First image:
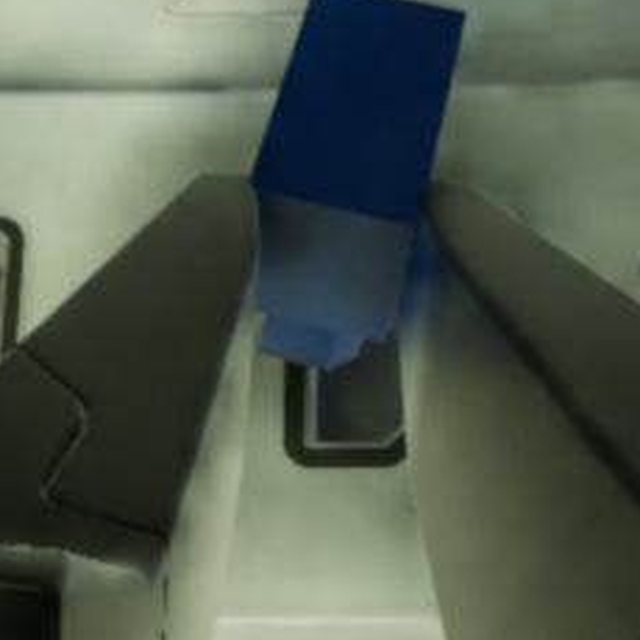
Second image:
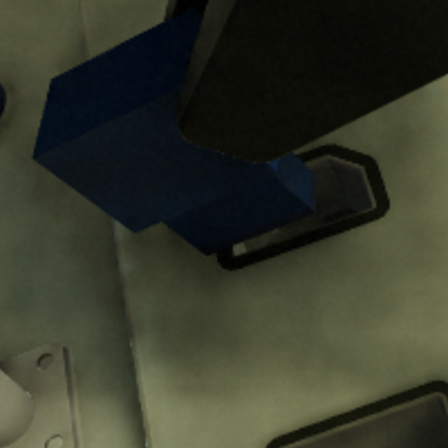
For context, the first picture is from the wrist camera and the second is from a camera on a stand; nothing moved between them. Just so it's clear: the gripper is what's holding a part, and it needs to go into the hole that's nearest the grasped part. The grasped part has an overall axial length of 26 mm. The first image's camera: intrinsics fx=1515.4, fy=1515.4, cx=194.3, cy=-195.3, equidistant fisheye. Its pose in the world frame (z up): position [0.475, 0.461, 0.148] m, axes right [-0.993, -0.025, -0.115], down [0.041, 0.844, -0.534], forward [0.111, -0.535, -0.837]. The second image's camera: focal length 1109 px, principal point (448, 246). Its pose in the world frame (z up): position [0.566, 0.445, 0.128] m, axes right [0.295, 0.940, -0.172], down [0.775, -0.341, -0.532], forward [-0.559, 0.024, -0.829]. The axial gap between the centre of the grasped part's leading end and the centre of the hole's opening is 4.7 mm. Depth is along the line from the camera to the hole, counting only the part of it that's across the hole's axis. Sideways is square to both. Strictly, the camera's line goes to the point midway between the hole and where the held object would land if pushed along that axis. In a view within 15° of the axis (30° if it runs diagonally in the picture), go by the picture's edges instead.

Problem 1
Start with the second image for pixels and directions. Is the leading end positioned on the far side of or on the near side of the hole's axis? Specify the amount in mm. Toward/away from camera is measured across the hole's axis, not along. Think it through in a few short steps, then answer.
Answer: The second image: leading end at (261, 209), hole at (294, 200)
The first image: leading end at (328, 285), hole at (368, 338)
Let g be the gap along the axis, d the offset away from the second image's camera, and s the offset to the right in the second image
s ≈ -4.3 mm
In the second image it looks 0.8 mm out along the axis: 0.63 g + 0.77 d + 0.02 s = 0.8
In the first image it looks -3.3 mm across the axis (right is positive): 0.99 d + 0.14 s = -3.3
Solving: g = 4.7 mm, d = -2.7 mm
Answer: 2.7 mm to the near side

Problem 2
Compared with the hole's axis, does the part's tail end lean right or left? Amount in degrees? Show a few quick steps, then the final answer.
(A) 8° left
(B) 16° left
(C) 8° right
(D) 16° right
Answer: Leading end at (261, 209)
20 mm back along its center line: (152, 116)
If it were straight, that would be at (204, 107)
The difference has a component of 51.5 px left
At about 9.13 px/mm, that's 51.5 / 9.13 = 5.6 mm
Its tail end leans asin(5.6 / 20) = 16° that way, so its leading end points right
Answer: B

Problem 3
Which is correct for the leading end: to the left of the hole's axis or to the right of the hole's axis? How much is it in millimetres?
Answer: 4.3 mm left

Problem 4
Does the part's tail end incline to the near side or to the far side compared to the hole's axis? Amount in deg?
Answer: 11° to the far side

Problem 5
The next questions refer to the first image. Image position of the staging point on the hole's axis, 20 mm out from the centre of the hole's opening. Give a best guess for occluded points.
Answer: (366, 283)

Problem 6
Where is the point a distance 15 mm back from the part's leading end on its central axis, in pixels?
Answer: (347, 184)

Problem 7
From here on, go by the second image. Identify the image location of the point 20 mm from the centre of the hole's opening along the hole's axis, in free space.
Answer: (245, 102)

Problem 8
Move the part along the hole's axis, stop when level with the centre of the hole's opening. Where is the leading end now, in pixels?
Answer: (272, 230)

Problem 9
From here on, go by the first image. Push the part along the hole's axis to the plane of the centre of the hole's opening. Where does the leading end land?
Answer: (330, 298)
